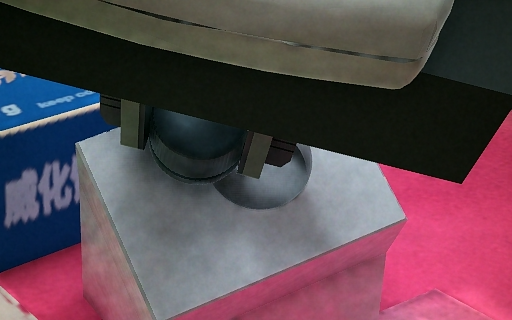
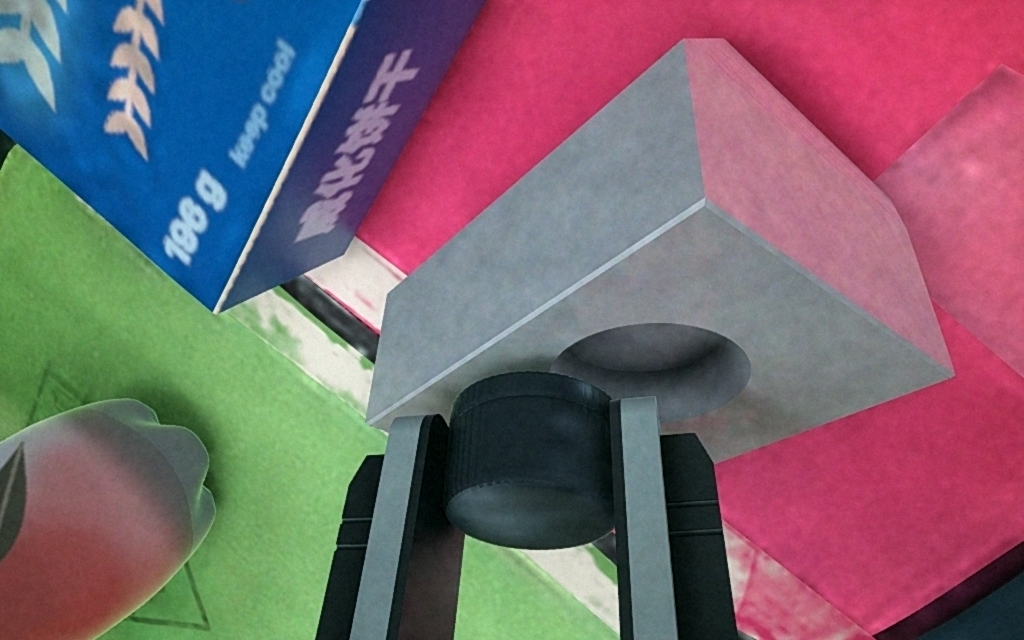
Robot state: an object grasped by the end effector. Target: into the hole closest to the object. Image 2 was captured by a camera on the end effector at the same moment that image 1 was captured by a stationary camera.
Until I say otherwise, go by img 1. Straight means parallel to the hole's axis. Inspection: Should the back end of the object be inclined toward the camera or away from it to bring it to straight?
The back end should be inclined 3° toward the camera.
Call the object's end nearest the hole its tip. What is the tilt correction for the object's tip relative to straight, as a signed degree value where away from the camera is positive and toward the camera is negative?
+3°
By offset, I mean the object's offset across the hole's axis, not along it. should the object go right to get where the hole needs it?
yes
